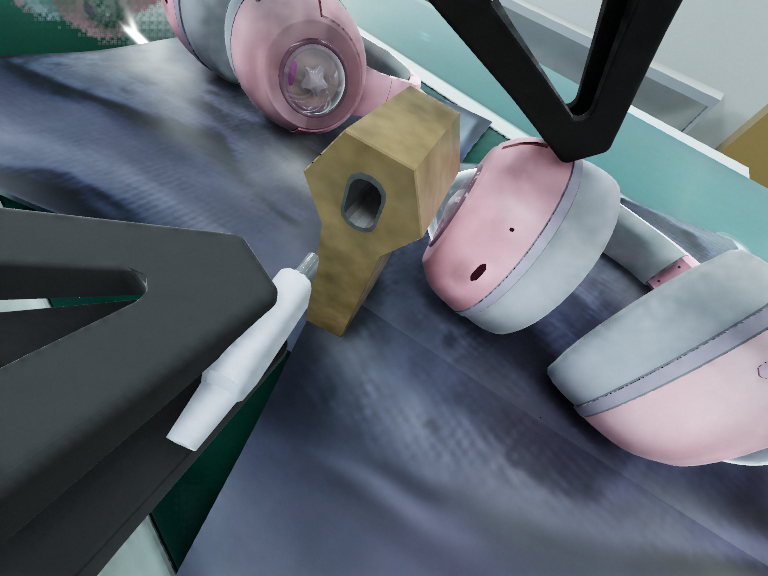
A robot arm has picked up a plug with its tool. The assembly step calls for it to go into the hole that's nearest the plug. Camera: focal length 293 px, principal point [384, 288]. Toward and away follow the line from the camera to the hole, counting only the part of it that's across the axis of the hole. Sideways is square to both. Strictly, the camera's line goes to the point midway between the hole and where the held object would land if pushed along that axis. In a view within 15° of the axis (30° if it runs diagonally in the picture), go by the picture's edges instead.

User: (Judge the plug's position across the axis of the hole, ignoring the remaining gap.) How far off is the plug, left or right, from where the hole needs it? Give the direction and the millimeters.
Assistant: 0.8 mm right
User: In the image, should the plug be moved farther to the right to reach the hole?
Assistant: No
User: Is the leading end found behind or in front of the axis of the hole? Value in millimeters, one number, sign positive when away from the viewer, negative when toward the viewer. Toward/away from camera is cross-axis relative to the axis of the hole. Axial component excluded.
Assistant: -3.1
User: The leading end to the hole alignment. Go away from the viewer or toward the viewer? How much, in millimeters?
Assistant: 3.1 mm away
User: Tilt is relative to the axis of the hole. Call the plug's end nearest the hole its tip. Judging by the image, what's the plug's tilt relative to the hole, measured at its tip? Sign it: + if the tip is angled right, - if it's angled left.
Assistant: -4°
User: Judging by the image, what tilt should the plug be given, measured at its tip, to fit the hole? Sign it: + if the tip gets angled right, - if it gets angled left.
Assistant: 4°
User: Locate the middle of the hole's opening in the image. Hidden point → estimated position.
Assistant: [362, 205]
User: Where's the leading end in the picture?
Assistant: [311, 266]
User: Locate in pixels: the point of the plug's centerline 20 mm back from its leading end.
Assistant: [251, 348]
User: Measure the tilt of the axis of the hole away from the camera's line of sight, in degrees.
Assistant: 40
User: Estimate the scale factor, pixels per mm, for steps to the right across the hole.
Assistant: 3.8
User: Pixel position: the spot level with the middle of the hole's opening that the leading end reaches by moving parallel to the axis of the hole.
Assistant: [370, 200]
